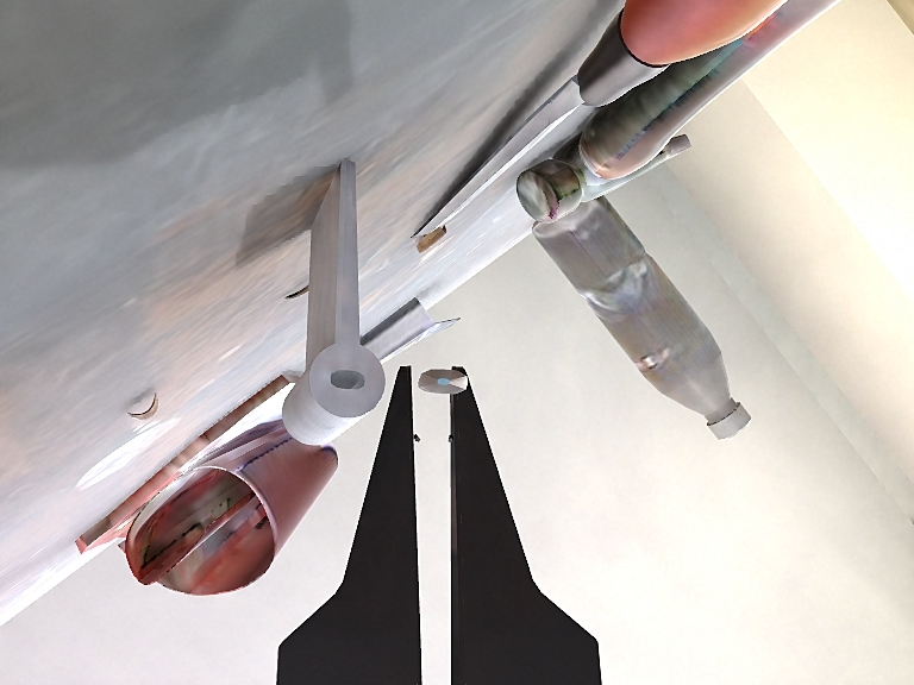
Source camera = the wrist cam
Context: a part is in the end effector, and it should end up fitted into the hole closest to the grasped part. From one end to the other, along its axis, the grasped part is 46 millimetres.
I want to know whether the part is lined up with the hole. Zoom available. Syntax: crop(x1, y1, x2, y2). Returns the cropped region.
crop(250, 200, 590, 540)
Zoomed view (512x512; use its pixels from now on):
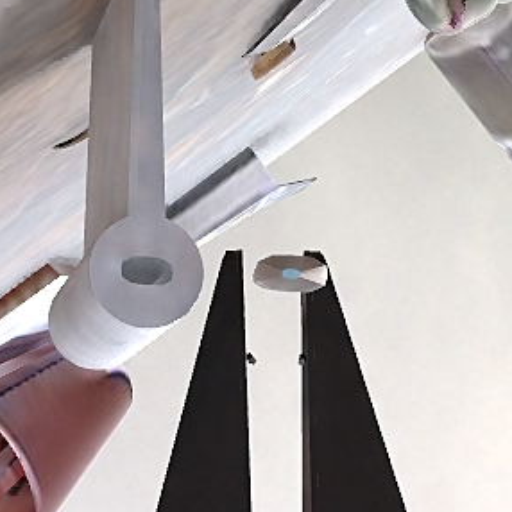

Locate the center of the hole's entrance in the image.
[147, 270]

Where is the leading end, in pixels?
[277, 277]

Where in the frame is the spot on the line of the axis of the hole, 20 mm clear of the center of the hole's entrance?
[189, 228]

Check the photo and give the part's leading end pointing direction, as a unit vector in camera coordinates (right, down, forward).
[-0.04, 0.05, 1.00]

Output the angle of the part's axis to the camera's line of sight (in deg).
1

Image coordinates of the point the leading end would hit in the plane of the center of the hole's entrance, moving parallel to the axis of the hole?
[217, 317]

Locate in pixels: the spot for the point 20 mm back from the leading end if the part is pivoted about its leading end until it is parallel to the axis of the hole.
[349, 228]

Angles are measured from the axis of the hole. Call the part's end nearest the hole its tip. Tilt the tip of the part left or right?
Left

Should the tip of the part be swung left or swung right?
It should be swung left.

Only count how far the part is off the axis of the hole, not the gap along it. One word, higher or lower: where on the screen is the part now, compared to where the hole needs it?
lower

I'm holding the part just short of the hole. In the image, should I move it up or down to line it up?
up

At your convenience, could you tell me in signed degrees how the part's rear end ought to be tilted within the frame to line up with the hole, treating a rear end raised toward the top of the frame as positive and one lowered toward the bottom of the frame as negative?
+11°
